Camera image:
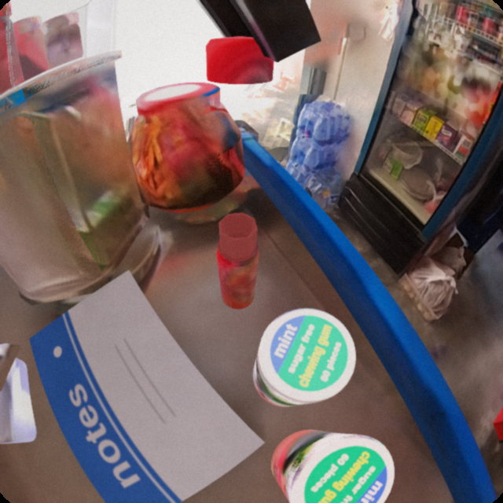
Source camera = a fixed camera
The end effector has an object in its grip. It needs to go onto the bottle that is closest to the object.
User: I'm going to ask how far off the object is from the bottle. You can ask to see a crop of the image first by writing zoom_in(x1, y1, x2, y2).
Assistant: zoom_in(110, 10, 390, 290)
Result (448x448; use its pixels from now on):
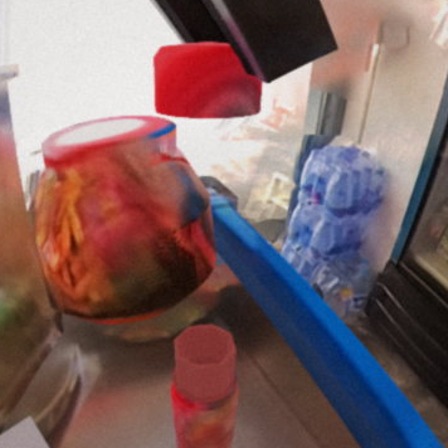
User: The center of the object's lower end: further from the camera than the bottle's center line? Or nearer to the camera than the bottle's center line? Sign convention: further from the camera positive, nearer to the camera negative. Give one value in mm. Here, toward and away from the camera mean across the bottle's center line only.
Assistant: 13.5
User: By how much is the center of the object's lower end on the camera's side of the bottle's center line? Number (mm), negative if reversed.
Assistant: -13.5
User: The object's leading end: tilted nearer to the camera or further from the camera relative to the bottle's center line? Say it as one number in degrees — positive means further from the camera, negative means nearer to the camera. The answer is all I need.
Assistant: 0
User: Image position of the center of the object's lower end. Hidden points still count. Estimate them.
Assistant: (207, 109)
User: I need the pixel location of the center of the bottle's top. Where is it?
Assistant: (204, 344)
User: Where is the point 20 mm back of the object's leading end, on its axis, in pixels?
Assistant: (209, 43)
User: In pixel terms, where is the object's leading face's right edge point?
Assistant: (259, 111)
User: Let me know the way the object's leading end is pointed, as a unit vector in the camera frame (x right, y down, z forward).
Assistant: [-0.04, 0.62, 0.78]
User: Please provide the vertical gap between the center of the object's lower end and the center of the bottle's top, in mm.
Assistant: 81.0 mm
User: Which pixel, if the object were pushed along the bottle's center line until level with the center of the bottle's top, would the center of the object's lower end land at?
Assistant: (204, 320)
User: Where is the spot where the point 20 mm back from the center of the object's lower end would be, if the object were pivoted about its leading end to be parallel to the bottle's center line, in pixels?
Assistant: (210, 43)
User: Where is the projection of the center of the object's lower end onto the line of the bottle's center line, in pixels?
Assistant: (208, 119)
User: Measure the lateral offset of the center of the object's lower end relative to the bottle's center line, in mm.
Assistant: 13.5 mm
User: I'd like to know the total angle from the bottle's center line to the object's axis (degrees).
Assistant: 0°
